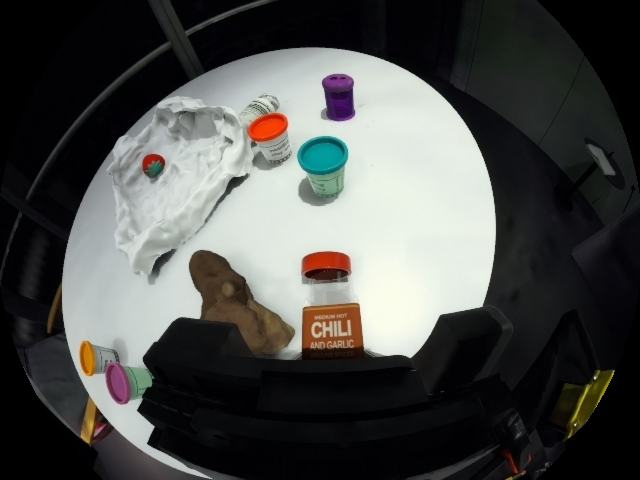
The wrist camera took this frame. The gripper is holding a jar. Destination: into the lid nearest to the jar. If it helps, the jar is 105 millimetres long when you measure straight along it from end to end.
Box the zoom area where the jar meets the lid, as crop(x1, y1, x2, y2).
crop(260, 240, 400, 380)
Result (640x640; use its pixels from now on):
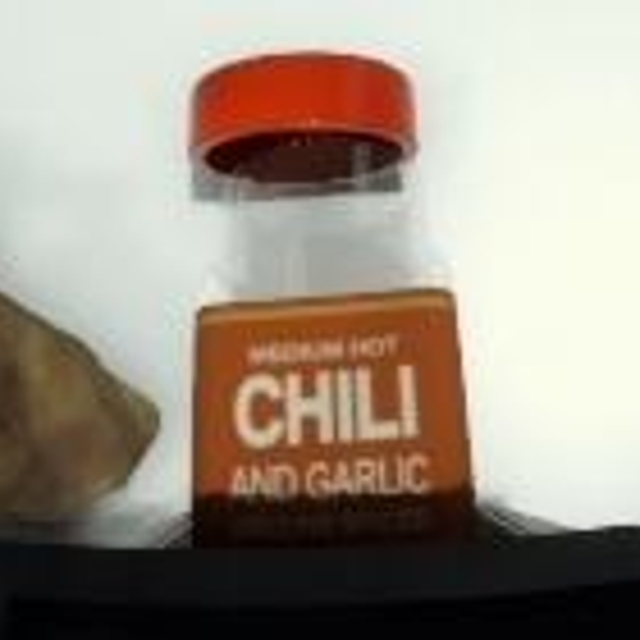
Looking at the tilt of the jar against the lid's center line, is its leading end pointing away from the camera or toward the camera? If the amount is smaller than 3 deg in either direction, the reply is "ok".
away
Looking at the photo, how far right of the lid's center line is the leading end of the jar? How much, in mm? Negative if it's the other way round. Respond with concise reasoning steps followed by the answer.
Leading end at (325, 192), lid at (303, 157)
Gap along the axis ≈ 6.9 mm
Pushed straight in, it lands at (324, 156)
Its miss has a component of 20.6 px right
Scale that way ≈ 5.25 px/mm
Offset = 20.6 / 5.25 = 3.9 mm
Answer: 3.9
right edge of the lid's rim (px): (404, 153)
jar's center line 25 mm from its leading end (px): (330, 313)
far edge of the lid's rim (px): (305, 181)
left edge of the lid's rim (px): (202, 160)
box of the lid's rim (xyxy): [202, 128, 404, 181]
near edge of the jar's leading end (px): (324, 137)
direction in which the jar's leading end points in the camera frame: [-0.01, -0.76, 0.65]
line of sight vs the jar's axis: 60 deg
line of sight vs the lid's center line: 75 deg
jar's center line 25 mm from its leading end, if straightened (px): (329, 323)
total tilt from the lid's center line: 17 deg
